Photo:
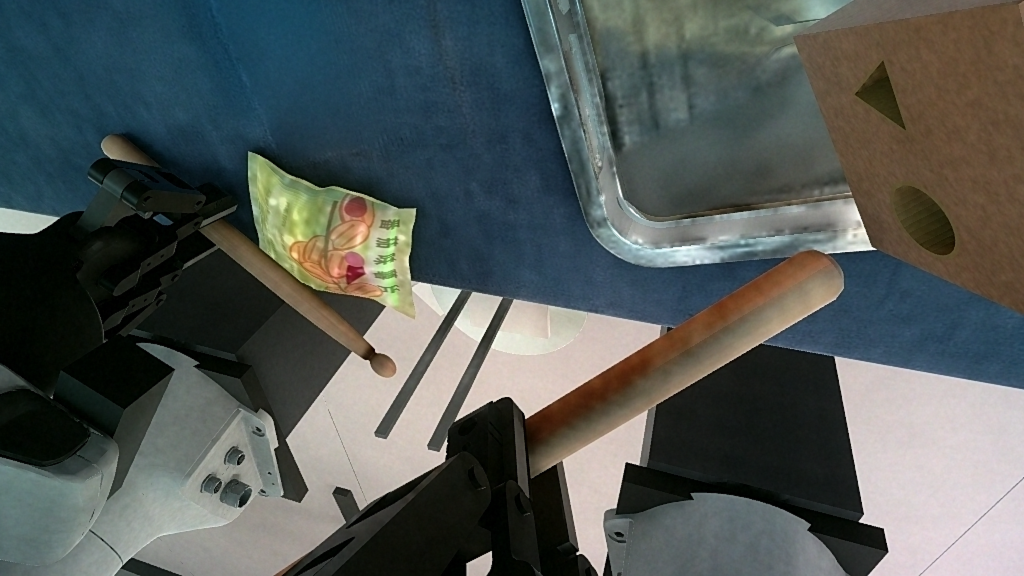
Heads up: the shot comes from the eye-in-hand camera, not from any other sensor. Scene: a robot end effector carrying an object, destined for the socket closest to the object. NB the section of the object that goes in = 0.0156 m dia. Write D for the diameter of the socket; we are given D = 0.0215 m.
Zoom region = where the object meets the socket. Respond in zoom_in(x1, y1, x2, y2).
zoom_in(634, 70, 1024, 460)
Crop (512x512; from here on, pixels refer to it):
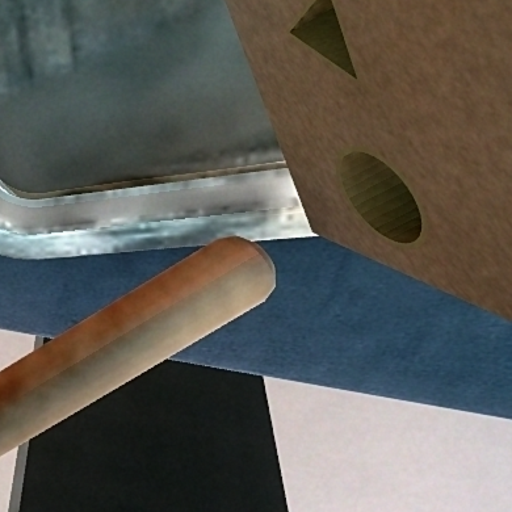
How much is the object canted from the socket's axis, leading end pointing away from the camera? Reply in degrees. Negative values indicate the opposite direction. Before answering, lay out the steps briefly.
If it were straight, the object would be seen about 72° from end-on
It's seen about 72° from end-on
Its rear end leans 72 - 72 = 0°
Answer: 0
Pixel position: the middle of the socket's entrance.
x=378, y=197
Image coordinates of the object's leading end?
x=261, y=256
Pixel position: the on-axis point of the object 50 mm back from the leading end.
x=51, y=382
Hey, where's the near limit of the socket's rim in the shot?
x=405, y=184
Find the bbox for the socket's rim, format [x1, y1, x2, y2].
[340, 151, 421, 243]
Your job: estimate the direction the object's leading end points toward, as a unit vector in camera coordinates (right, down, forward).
[0.83, -0.54, -0.15]
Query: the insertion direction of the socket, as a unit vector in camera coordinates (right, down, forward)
[0.86, -0.49, -0.17]
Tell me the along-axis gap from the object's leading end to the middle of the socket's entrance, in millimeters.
25.7 mm
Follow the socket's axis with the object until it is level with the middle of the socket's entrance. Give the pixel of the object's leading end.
x=383, y=194
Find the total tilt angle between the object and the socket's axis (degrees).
4°
